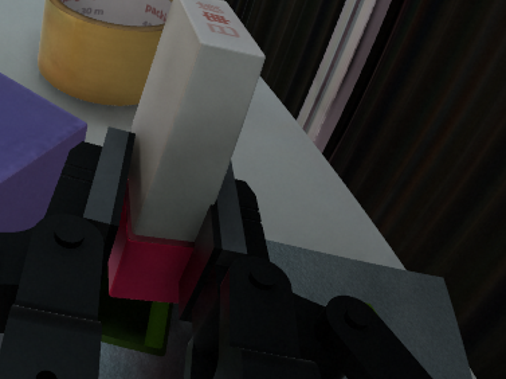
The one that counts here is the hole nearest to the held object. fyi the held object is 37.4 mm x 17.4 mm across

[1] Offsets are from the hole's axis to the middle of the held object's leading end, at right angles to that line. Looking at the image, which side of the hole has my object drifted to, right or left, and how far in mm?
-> Left, 1.8 mm

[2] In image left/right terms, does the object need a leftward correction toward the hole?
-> No

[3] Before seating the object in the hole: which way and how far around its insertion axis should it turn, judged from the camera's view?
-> clockwise 12°

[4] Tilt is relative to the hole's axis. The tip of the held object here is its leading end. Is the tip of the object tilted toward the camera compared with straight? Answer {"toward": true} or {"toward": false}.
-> {"toward": true}

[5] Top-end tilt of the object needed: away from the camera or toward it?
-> The top end needs tilting 5° toward the camera.

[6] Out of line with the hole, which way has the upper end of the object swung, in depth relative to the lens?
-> Away from the lens

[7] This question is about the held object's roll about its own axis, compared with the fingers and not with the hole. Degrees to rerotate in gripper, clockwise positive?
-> +8°

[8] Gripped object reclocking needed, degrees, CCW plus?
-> -8°

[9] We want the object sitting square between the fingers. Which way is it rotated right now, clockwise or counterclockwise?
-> Right now it's rotated counterclockwise, by 8°.
